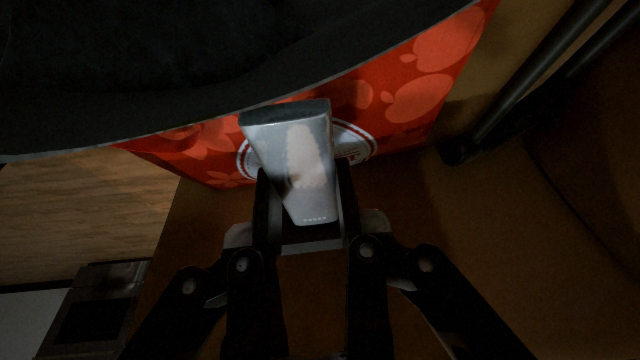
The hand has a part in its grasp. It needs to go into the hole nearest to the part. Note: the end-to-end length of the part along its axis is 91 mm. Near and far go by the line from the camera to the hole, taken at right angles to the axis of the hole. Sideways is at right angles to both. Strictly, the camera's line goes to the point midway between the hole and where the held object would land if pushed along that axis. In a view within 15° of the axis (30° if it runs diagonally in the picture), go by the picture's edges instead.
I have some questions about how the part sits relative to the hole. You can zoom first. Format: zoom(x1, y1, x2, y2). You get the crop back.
zoom(230, 120, 400, 290)
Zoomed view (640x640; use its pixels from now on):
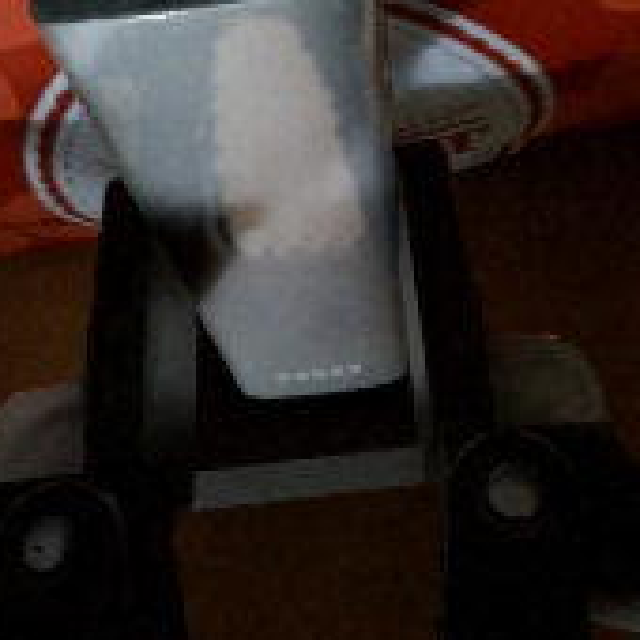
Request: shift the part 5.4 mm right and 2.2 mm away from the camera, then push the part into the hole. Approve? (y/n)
No. That move goes the wrong way. Shift the part 5.4 mm left and 2.2 mm away from the camera. Then slide it straight in.
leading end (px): [323, 368]
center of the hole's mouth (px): [300, 388]
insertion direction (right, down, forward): [0.11, 0.53, 0.84]
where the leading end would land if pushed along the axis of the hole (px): [330, 388]
